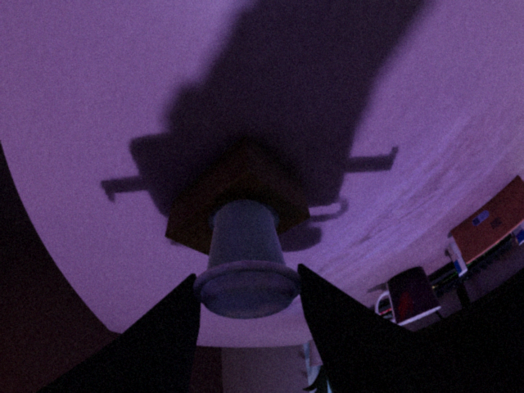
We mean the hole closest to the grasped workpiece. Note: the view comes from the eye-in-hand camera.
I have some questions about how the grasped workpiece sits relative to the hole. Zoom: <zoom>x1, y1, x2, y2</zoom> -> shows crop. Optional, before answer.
<zoom>150, 90, 410, 350</zoom>
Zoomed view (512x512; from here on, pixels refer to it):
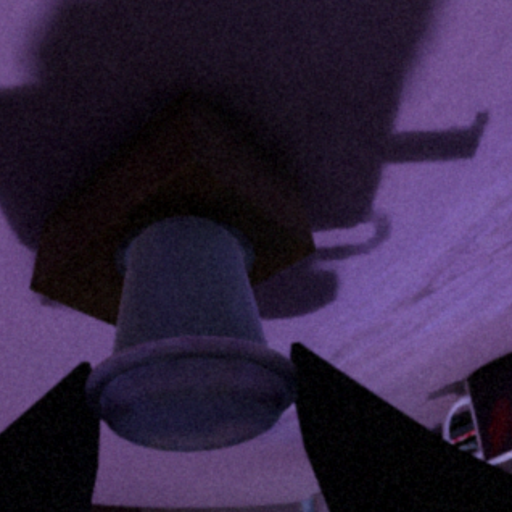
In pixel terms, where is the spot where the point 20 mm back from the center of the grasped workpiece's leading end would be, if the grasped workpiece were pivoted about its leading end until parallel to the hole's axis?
(187,331)
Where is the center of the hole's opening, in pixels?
(184,262)
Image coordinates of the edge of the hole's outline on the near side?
(183,222)
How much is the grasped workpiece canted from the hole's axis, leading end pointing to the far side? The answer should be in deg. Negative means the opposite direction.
7
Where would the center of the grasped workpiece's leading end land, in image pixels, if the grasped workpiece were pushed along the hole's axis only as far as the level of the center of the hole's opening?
(184,234)
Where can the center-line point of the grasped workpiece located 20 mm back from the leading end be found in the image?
(188,325)
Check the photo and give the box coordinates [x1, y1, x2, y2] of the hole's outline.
[124, 222, 245, 294]
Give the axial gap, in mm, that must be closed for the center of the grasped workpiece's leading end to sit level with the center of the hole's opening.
5.7 mm
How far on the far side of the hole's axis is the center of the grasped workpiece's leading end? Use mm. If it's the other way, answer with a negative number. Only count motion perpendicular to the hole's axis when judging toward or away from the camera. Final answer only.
-11.6
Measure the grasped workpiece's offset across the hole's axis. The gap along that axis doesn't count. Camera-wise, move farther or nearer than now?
Farther
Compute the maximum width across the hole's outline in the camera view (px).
121 px
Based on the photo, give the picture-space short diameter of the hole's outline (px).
72 px
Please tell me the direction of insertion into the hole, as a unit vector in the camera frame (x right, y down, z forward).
[-0.08, -0.73, 0.67]
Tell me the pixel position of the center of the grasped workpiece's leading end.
(184,253)
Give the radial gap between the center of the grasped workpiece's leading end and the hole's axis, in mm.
11.6 mm
